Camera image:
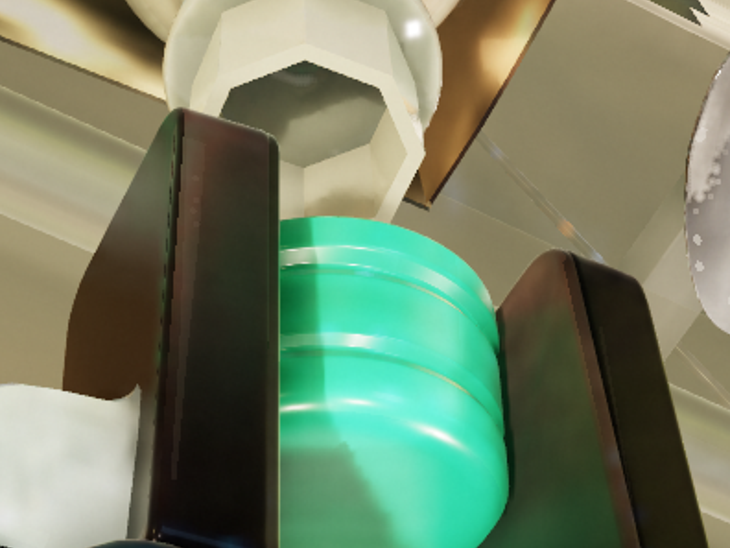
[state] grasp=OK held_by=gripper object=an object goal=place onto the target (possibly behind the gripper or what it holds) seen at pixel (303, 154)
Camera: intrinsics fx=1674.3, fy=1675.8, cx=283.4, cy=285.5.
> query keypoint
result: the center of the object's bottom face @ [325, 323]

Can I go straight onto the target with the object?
Not yet. Swing the object's rear end 3 degrees to the right and 17 degrees toward the viewer, pivoting on its leading end. Move the object 1 mm to the left and 3 mm toward the viewer. Then guide it straight on.
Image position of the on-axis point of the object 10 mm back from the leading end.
[324, 433]
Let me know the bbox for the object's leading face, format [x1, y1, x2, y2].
[156, 209, 495, 421]
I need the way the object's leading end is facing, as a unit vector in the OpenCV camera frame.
[0.03, -0.76, 0.65]
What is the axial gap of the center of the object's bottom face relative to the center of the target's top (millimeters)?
22 mm
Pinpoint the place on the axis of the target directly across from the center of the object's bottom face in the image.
[308, 294]
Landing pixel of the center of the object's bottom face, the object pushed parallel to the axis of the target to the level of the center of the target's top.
[319, 181]
